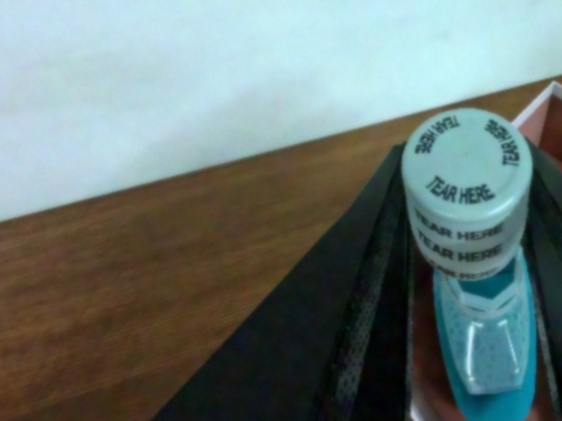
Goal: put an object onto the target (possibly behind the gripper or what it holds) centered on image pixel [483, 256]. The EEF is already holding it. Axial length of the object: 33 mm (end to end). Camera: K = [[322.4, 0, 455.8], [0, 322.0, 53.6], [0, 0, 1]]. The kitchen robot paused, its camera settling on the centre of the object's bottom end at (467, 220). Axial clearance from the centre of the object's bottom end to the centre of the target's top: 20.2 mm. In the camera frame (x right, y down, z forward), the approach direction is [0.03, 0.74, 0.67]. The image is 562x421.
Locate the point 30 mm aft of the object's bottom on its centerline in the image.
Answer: (466, 159)
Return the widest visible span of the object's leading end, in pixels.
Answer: 110 px
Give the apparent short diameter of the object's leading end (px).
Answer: 106 px
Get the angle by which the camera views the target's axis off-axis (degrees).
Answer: 16°
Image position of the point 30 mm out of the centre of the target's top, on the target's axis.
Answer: (486, 220)
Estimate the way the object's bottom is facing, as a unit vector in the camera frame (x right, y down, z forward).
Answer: [0.03, 0.80, 0.60]
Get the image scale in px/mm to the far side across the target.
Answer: 3.4
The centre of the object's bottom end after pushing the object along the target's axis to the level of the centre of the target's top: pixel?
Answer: (468, 243)
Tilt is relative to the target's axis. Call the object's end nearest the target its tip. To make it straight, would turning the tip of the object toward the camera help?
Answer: No
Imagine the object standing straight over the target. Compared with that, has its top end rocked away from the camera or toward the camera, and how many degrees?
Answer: Away from the camera, 5 degrees.
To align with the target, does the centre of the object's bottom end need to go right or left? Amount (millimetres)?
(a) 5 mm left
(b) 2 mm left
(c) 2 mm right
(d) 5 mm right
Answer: d
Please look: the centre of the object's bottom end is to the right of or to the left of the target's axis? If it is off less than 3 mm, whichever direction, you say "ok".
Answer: Left
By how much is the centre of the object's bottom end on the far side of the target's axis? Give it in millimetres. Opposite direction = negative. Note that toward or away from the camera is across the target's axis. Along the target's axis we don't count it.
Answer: 4
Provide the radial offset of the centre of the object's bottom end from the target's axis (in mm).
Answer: 6 mm
